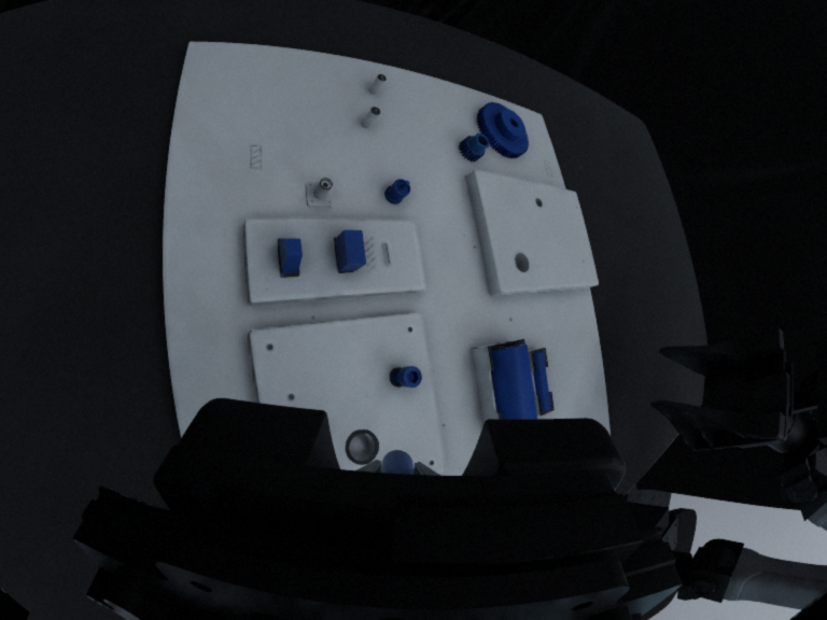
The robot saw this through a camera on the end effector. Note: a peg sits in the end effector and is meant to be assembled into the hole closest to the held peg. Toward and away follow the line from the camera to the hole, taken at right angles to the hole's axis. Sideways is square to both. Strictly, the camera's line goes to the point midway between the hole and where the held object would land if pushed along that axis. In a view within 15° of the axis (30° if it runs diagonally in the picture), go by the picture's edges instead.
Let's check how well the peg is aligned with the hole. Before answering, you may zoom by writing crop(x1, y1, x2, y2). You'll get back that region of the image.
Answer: crop(350, 400, 480, 530)
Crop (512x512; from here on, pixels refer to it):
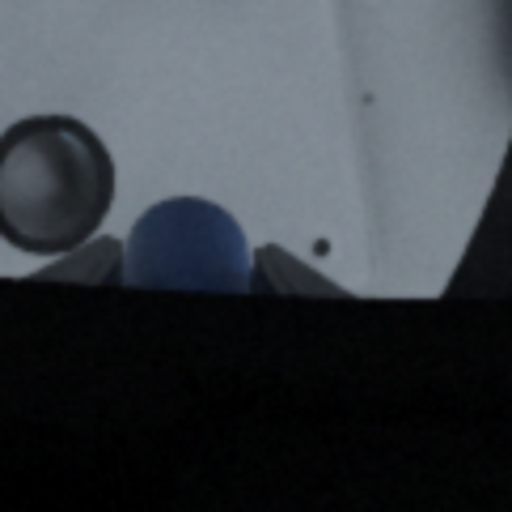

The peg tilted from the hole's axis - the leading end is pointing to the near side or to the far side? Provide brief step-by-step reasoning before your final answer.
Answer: Leading end at (186, 253)
10 mm back along its center line: (186, 277)
If it were straight, that would be at (223, 269)
The difference has a component of 26.4 px to the near side
At about 6.94 px/mm, that's 26.4 / 6.94 = 3.8 mm
Its tail end leans asin(3.8 / 10) = 22° that way, so its leading end points to the far side
So: Far side

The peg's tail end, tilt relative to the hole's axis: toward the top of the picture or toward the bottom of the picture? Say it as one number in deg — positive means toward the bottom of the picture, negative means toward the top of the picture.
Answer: 16

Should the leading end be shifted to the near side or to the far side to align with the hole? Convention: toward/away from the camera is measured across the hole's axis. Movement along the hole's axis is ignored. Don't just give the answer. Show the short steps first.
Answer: Leading end at (186, 253), hole at (49, 185)
Gap along the axis ≈ 39.3 mm
Pushed straight in, it lands at (69, 202)
Its miss has a component of 24.6 px to the far side
Scale that way ≈ 5.96 px/mm
Offset = 24.6 / 5.96 = 4.1 mm
So: Near side

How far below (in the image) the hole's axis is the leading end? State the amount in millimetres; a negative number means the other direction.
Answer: 1.2

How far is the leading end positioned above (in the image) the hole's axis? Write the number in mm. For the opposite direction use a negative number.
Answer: -1.2
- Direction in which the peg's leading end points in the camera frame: [-0.04, 0.11, 0.99]
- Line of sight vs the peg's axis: 17 deg
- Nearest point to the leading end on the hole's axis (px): (164, 234)
